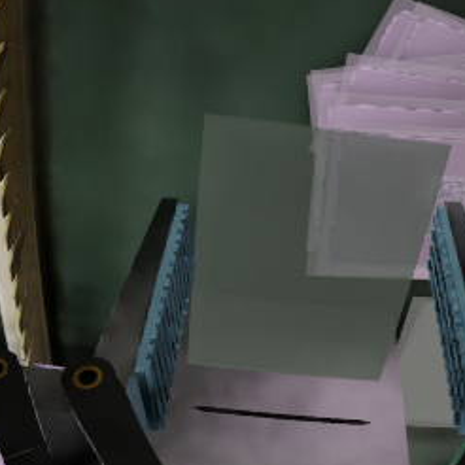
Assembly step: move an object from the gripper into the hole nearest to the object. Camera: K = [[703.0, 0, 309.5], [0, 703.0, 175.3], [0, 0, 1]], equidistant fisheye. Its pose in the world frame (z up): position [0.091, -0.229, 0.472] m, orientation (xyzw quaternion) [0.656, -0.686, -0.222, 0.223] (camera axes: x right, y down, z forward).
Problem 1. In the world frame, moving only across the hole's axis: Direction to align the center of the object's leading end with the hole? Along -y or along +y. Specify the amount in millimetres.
2.3 mm -y
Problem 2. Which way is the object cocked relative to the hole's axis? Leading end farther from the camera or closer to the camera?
closer
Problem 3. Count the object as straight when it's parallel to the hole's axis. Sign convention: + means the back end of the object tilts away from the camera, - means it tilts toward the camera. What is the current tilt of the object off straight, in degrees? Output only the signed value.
+4
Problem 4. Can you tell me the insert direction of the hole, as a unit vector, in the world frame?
[-0.98, 0.18, 0.00]
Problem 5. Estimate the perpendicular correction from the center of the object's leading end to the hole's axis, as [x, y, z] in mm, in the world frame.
[-0.4, -2.3, 0.3]
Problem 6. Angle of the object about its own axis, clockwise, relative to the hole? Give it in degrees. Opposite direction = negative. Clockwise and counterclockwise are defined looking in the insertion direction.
0
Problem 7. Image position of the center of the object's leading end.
[284, 373]
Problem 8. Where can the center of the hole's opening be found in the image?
[282, 416]
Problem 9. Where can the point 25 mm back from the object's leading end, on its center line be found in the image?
[294, 319]
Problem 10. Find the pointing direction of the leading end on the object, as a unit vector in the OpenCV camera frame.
[-0.15, 0.84, 0.52]
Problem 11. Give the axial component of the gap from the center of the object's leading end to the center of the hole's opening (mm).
25.0
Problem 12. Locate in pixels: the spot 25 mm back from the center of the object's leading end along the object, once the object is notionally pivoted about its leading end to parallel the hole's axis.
[294, 324]
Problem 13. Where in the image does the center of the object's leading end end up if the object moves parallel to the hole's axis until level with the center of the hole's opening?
[276, 415]
